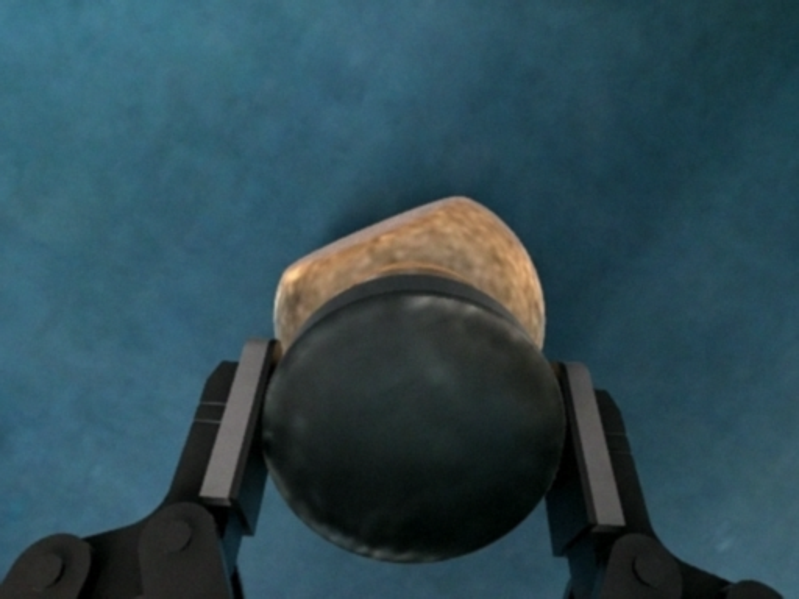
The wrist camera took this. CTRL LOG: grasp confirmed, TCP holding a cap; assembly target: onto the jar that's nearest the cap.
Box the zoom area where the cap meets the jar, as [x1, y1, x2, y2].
[210, 100, 600, 490]
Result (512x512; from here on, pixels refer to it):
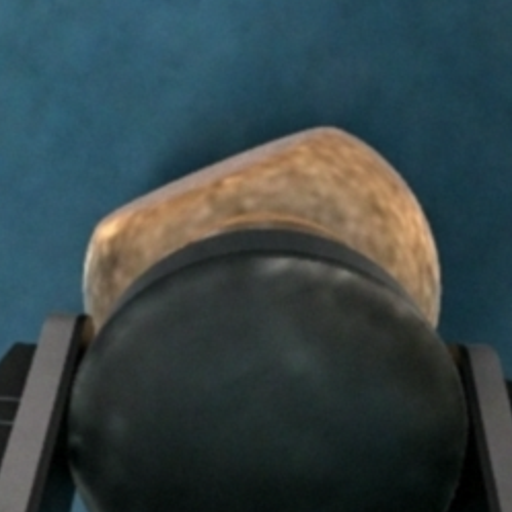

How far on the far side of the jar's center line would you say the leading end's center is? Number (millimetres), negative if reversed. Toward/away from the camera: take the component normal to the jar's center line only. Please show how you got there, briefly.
Leading end at [264, 400], jar at [266, 357]
Gap along the axis ≈ 9.1 mm
Pushed straight on, it lands at [263, 380]
Its miss has a component of 23.6 px farther from the camera
Scale that way ≈ 4.83 px/mm
Offset = 23.6 / 4.83 = 4.9 mm
Answer: 4.9

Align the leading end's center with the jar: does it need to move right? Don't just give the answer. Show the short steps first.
Leading end at [264, 400], jar at [266, 357]
Gap along the axis ≈ 9.1 mm
Pushed straight on, it lands at [263, 380]
Its miss has a component of 5.0 px left
Scale that way ≈ 5.15 px/mm
Offset = 5.0 / 5.15 = 1.0 mm
Answer: yes

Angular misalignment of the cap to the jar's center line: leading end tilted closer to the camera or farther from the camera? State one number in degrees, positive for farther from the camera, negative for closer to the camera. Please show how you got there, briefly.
Leading end at [264, 400]
10 mm back along its center line: [266, 428]
If it were straight, that would be at [266, 425]
The difference has a component of 3.0 px farther from the camera
At about 5.48 px/mm, that's 3.0 / 5.48 = 0.5 mm
Its tail end leans asin(0.5 / 10) = 3° that way, so its leading end points closer to the camera
Answer: -3
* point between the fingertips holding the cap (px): [267, 360]
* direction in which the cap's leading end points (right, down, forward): [0.00, -0.27, 0.96]
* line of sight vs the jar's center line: 21 deg
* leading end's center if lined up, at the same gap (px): [268, 374]
